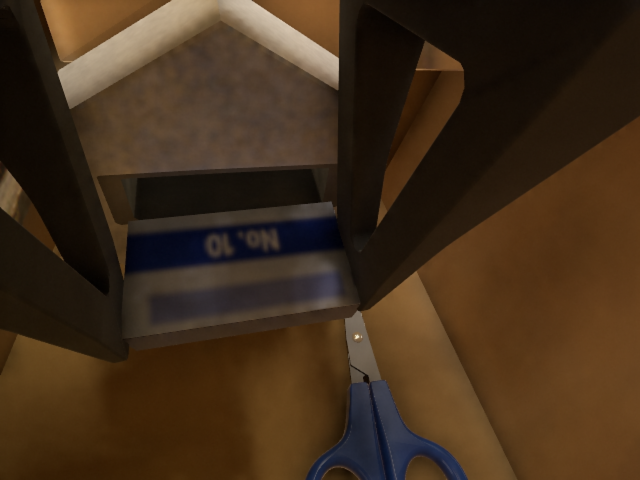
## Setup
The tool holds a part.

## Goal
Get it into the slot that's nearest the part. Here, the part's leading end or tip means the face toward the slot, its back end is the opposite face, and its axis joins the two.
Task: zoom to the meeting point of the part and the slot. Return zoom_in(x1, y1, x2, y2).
zoom_in(0, 100, 380, 480)
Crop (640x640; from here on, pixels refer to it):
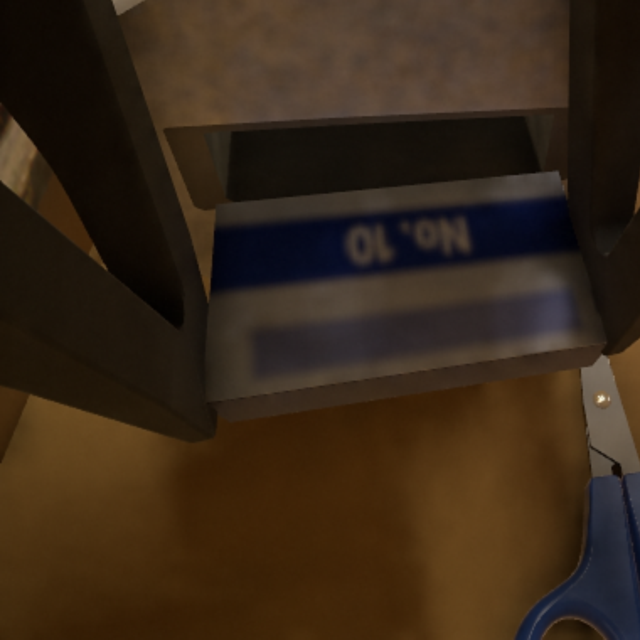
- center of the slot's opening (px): [391, 157]
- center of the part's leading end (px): [397, 206]
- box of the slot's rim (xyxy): [202, 112, 554, 202]
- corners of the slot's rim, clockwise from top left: [202, 132], [554, 112], [543, 176], [227, 202]
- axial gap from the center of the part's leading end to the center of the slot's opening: 8.5 mm
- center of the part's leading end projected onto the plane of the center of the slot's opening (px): [392, 166]
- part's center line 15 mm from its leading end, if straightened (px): [408, 285]
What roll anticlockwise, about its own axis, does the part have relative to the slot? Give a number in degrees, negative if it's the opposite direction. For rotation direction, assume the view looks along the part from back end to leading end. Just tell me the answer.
1.7
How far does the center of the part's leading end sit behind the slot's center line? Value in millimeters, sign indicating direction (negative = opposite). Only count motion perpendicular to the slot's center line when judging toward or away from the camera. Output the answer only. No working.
2.2
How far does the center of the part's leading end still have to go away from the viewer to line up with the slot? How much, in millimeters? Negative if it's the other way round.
-2.2
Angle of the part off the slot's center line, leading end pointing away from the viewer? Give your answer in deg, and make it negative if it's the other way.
-13.9
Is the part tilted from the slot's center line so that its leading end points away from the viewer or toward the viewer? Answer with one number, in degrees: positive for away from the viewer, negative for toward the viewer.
-13.9
